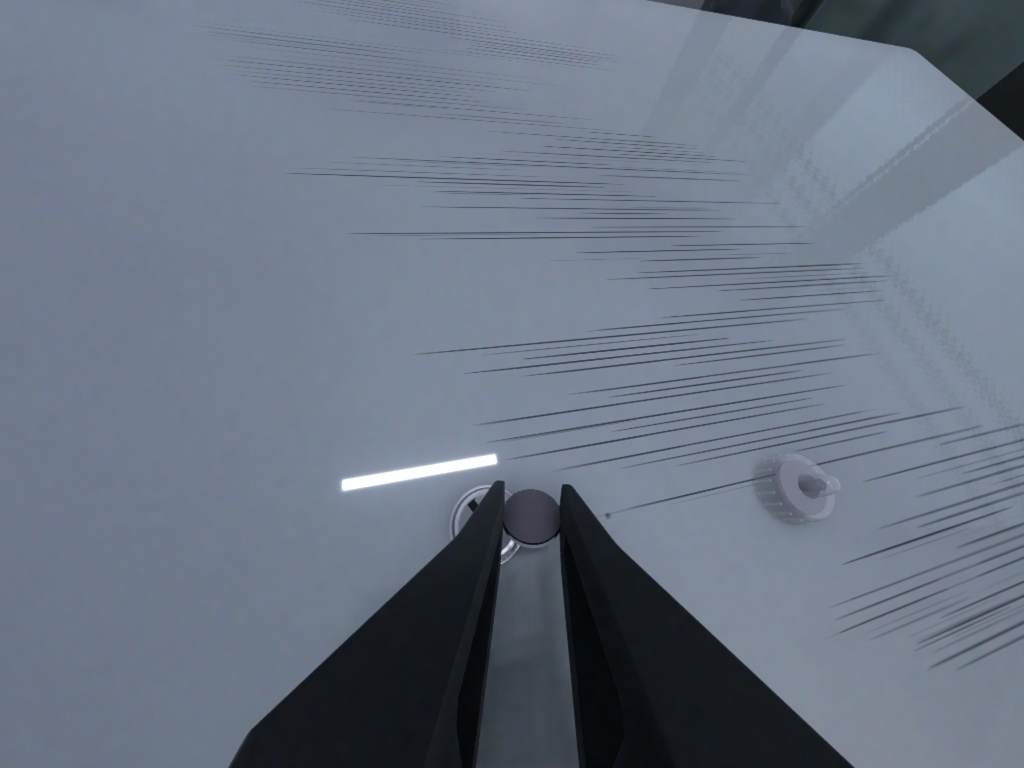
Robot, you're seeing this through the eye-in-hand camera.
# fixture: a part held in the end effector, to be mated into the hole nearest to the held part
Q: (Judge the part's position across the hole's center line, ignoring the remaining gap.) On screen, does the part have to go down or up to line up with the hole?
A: Down
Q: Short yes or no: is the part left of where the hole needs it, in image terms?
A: No
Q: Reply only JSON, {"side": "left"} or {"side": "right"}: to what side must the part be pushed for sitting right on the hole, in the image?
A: {"side": "left"}
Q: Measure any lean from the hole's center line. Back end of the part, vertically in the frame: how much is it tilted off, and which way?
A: 30°, up
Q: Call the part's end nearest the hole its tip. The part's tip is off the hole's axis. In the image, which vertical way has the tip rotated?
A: Down
